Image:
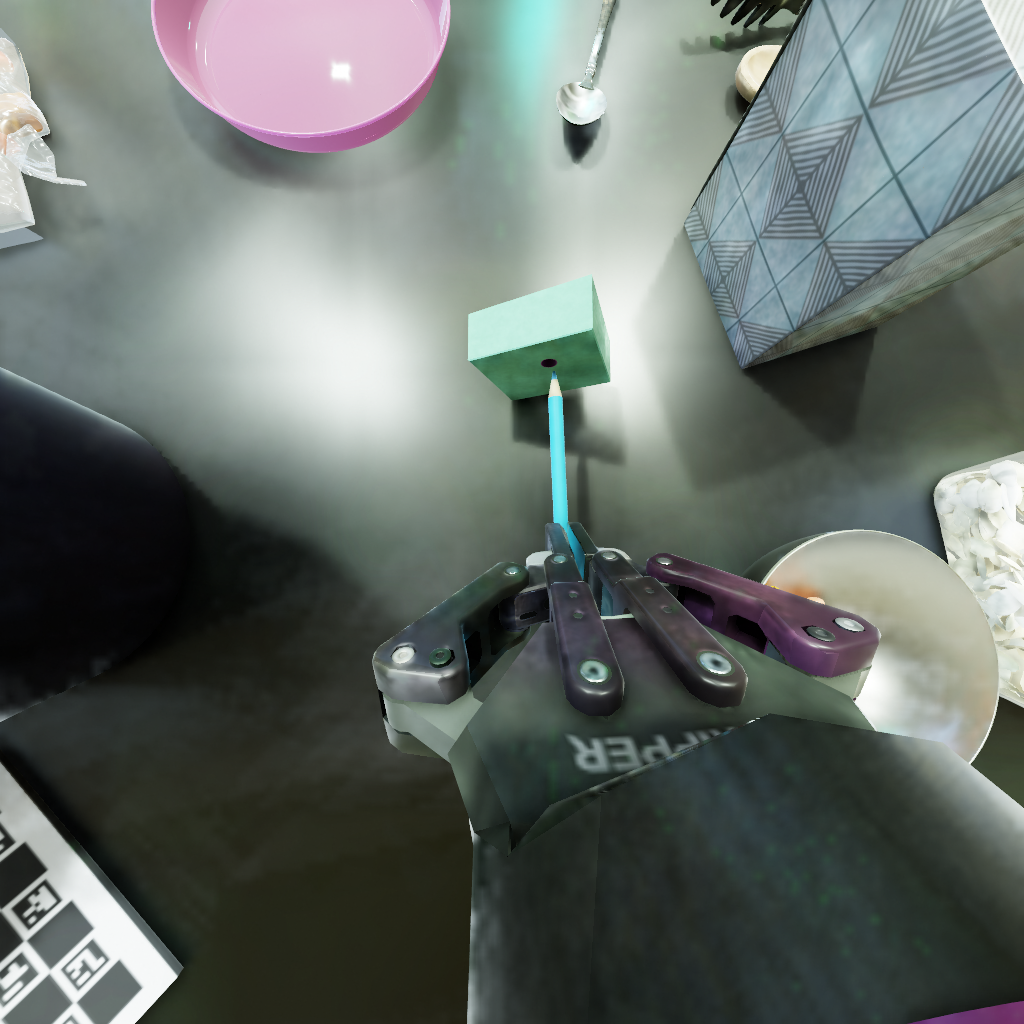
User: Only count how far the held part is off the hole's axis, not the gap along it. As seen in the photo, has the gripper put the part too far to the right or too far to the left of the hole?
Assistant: It has put it too far to the right.
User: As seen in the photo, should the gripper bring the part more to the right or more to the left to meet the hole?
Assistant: It should bring it more to the left.
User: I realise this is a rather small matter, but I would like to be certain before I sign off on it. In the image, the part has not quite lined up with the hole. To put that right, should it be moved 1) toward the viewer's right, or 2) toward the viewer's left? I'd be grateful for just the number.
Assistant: 2
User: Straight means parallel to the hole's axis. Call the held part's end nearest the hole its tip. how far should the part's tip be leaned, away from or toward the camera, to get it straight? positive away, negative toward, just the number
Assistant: +3.9°
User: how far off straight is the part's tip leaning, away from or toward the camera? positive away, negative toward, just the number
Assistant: -3.9°
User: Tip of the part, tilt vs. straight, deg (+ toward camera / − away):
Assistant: 3.9°
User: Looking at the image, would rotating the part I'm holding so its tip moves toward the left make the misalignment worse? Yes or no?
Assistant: Yes
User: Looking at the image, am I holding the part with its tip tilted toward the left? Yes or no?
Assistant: Yes
